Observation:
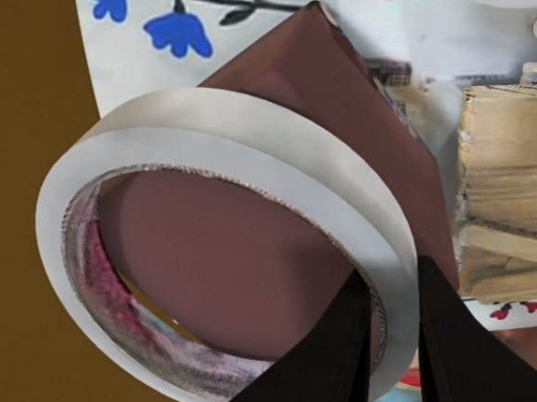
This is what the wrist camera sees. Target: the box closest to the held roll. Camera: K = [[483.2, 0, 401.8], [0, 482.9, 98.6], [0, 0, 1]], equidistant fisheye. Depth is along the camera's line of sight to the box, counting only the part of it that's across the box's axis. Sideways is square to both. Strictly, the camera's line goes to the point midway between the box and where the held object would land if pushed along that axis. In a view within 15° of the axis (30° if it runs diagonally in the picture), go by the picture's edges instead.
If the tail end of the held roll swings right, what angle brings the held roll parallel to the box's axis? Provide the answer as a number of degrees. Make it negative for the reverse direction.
+1
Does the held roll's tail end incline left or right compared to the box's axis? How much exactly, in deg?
Left, 1°
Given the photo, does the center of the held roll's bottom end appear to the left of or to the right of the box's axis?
Left
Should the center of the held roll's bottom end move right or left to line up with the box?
Right
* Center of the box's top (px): [252, 269]
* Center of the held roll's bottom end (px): [231, 268]
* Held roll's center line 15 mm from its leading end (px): [216, 310]
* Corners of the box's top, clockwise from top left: [68, 227], [272, 71], [462, 294], [247, 378]
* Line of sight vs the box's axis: 47°
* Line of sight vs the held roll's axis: 48°
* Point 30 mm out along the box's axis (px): [226, 361]
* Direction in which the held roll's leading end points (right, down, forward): [-0.02, -0.40, 0.91]
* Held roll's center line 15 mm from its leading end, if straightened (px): [217, 311]
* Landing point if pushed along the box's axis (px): [234, 261]
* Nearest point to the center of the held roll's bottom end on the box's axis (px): [250, 276]
